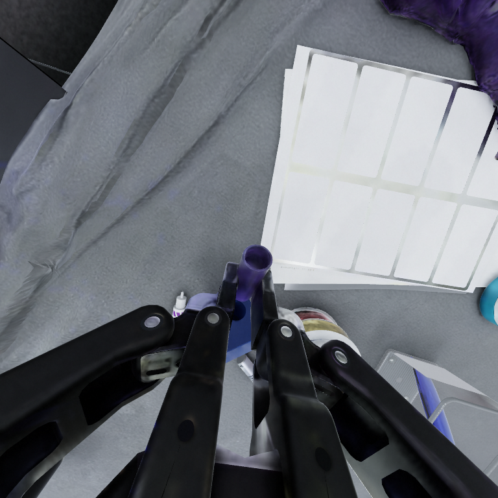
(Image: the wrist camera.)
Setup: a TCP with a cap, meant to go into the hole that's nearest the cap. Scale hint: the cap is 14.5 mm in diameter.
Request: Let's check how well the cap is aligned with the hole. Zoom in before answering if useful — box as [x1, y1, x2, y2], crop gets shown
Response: [170, 210, 320, 360]
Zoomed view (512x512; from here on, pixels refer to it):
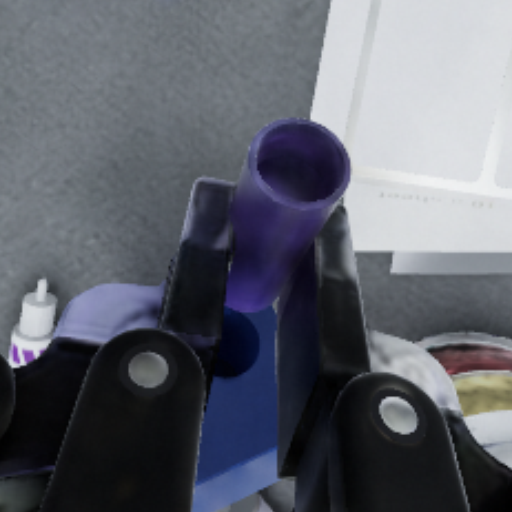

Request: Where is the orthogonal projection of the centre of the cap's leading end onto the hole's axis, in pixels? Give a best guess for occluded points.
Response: (249, 266)

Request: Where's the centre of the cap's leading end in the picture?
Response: (246, 275)

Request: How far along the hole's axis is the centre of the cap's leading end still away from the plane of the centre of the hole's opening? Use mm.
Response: 33.1 mm

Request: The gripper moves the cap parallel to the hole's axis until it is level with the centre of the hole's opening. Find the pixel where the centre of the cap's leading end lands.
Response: (221, 349)

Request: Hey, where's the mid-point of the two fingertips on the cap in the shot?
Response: (261, 239)

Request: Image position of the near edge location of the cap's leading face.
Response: (234, 310)

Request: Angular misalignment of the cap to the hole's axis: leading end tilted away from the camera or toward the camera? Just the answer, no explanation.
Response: Away

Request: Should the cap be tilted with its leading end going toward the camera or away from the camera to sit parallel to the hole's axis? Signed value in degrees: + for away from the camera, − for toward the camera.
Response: -11.2

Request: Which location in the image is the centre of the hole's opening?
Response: (224, 341)

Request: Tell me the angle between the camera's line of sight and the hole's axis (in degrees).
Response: 26.1°

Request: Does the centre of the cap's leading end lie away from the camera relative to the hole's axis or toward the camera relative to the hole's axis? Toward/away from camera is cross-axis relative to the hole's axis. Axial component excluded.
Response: Toward

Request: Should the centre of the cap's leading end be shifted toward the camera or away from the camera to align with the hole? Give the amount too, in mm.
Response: Away, 2.1 mm

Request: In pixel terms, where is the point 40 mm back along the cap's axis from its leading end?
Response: (292, 178)

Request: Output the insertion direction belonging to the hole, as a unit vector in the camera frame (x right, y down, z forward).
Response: [-0.20, 0.68, 0.70]

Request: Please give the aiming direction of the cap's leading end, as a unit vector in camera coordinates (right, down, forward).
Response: [-0.19, 0.53, 0.83]

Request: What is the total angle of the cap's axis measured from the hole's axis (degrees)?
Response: 11.4°
